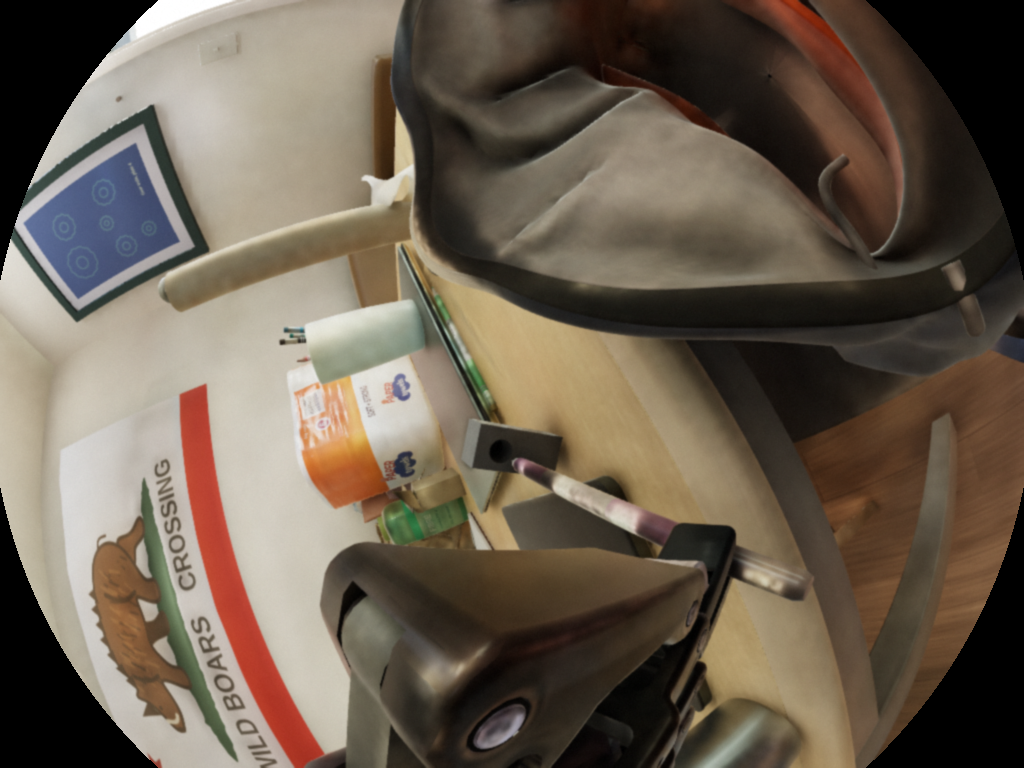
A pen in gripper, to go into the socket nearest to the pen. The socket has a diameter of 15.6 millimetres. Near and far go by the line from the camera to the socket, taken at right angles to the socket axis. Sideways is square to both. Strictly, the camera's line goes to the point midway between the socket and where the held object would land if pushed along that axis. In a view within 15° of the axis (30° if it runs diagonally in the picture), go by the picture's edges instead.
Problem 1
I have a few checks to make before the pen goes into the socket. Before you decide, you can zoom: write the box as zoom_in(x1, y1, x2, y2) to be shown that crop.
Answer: zoom_in(460, 410, 560, 510)
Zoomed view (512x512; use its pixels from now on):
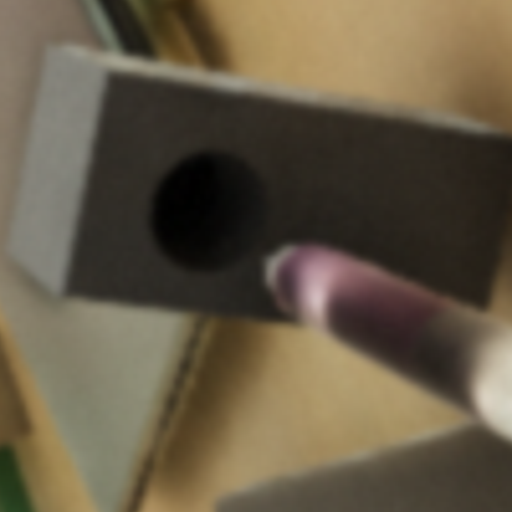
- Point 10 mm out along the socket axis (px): x=241, y=230
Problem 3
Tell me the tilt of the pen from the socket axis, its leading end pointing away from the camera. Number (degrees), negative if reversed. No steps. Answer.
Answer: -1.1
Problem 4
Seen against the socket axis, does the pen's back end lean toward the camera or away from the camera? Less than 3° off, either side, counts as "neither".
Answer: neither
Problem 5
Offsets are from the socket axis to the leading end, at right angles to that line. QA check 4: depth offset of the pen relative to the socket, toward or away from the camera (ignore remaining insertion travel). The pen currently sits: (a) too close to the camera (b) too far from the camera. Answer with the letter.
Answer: b
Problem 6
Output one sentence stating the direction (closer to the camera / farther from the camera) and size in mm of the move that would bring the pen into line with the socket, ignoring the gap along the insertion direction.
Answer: Move it 10.2 mm closer to the camera.
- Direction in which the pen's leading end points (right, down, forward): [-0.43, -0.03, 0.90]
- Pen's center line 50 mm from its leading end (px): x=474, y=363
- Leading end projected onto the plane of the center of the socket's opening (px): x=266, y=259
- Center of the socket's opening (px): x=209, y=212
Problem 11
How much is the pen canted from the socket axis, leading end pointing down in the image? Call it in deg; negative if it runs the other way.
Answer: 1.5
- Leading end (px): x=266, y=260
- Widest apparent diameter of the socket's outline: 126 px
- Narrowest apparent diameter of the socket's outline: 113 px
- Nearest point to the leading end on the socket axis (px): x=210, y=212
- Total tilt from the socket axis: 1.8°
